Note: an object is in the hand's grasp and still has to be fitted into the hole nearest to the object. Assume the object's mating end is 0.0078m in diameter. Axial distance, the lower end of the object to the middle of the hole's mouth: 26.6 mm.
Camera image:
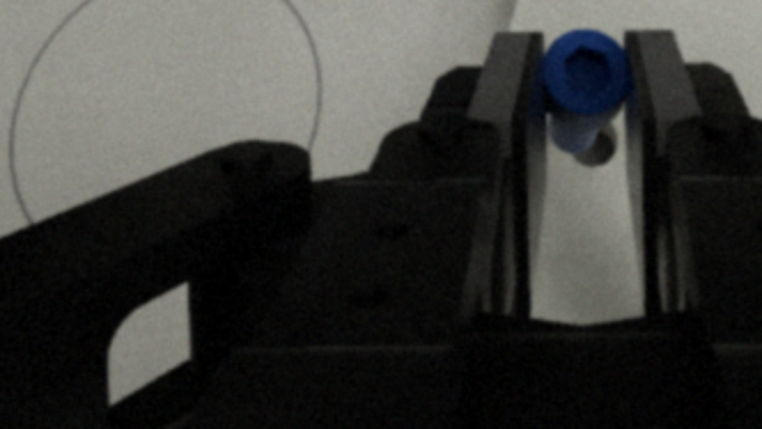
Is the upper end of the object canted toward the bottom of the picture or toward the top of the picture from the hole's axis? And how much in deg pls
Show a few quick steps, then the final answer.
Lower end at [572, 129]
20 mm back along its center line: [582, 86]
If it were straight, that would be at [568, 99]
The difference has a component of 13.2 px toward the top of the picture
At about 7.11 px/mm, that's 13.2 / 7.11 = 1.9 mm
Its upper end leans asin(1.9 / 20) = 5° that way, so its lower end points toward the bottom of the picture
Final answer: Up, 5°
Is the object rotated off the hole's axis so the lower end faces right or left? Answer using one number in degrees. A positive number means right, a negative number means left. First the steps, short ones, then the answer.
Lower end at [572, 129]
20 mm back along its center line: [582, 86]
If it were straight, that would be at [568, 99]
The difference has a component of 14.5 px right
At about 7.03 px/mm, that's 14.5 / 7.03 = 2.1 mm
Its upper end leans asin(2.1 / 20) = 6° that way, so its lower end points left
Final answer: -6
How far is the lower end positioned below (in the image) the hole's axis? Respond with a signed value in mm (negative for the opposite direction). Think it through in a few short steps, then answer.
Lower end at [572, 129], hole at [592, 140]
Gap along the axis ≈ 26.6 mm
Pushed straight in, it lands at [576, 160]
Its miss has a component of 19.5 px toward the bottom of the picture
Scale that way ≈ 5.76 px/mm
Offset = 19.5 / 5.76 = 3.4 mm
Final answer: 3.4
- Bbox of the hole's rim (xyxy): [568, 116, 616, 166]
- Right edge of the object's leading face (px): [596, 129]
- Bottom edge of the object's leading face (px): [572, 154]
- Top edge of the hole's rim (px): [591, 115]
